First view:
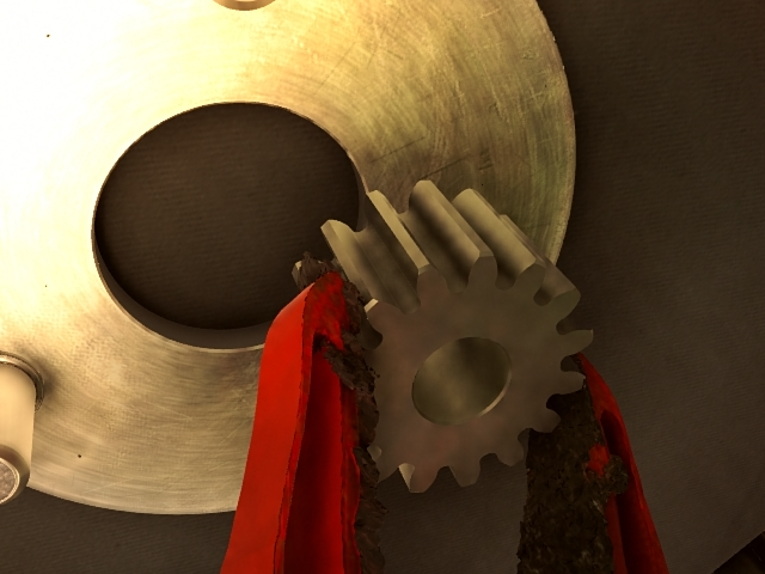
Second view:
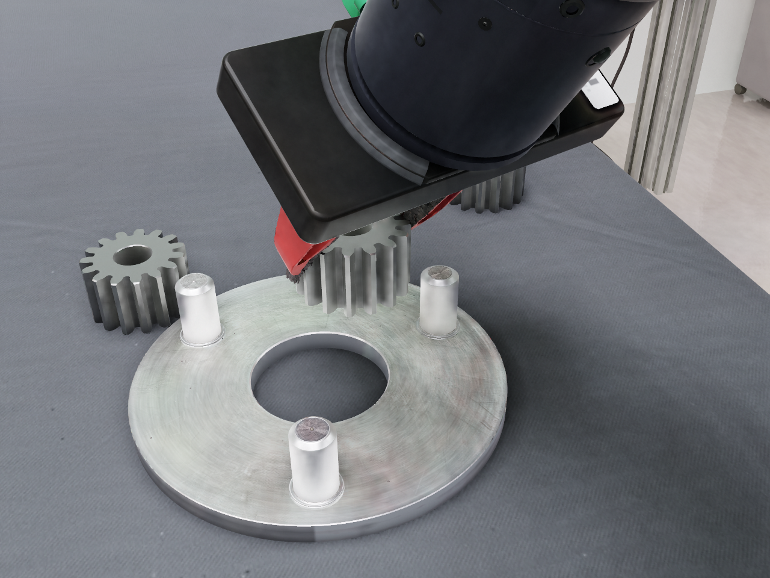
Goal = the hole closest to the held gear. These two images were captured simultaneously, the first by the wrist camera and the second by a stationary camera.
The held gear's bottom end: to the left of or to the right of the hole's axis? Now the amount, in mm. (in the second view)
right, 13.9 mm

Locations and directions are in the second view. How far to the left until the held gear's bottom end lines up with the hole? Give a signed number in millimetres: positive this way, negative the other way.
13.9

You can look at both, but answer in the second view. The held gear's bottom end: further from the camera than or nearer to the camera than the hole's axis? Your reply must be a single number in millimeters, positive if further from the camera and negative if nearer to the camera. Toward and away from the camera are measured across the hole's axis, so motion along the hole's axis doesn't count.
20.5

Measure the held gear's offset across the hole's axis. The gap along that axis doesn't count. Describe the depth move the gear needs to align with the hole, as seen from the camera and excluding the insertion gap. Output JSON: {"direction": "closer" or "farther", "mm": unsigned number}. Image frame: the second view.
{"direction": "closer", "mm": 20.5}

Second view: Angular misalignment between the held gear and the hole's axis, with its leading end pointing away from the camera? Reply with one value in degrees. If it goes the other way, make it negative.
-1

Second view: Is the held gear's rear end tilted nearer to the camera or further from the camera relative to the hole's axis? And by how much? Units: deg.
further, 1°
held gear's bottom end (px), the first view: (407, 295)
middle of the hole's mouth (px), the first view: (238, 236)
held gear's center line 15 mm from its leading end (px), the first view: (438, 344)
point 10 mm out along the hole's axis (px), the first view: (246, 261)
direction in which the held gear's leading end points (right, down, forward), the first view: [-0.29, -0.49, 0.82]
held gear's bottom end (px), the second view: (353, 283)
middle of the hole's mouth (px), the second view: (319, 374)
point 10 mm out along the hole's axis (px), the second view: (318, 353)
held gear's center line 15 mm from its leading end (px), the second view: (352, 249)
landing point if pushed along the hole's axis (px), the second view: (355, 338)
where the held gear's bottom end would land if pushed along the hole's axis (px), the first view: (366, 228)
